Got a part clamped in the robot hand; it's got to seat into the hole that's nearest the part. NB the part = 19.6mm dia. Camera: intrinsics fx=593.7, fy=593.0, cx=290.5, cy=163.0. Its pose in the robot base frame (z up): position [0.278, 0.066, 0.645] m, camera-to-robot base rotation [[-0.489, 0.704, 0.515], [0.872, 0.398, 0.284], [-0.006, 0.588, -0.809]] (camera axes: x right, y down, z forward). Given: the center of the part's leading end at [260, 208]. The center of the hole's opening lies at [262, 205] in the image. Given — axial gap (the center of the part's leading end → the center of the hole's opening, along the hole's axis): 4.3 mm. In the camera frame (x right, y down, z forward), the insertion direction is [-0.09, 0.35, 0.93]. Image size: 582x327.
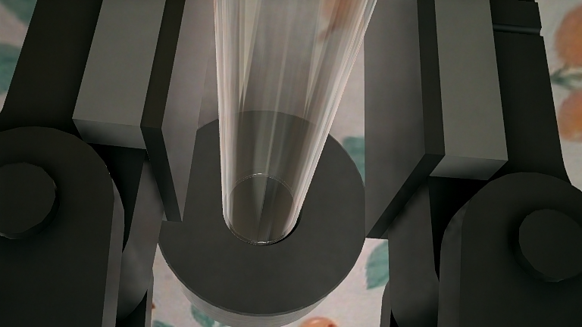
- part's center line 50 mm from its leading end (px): [273, 126]

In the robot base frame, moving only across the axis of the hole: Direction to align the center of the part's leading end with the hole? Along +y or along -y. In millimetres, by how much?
+y, 0.1 mm
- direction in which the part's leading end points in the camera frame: [-0.09, 0.37, 0.92]
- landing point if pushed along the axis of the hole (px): [260, 213]

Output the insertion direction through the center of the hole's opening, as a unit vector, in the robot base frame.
[0.78, 0.32, -0.54]
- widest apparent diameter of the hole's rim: 81 px
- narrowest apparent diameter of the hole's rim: 77 px

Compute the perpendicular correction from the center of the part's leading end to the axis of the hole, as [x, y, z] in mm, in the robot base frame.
[-1.2, 0.1, -1.7]

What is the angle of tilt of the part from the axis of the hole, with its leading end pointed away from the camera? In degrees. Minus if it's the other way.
-1

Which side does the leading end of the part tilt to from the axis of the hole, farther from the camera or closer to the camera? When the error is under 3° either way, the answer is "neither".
neither

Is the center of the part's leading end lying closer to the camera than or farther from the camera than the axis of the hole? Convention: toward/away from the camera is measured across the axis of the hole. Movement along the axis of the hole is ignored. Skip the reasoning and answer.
closer

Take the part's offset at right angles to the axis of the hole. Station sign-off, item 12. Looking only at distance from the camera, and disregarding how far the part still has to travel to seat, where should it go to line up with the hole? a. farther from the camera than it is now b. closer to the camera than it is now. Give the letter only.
a
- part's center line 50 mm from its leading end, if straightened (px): [273, 130]

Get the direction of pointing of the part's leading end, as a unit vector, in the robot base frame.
[0.78, 0.33, -0.53]
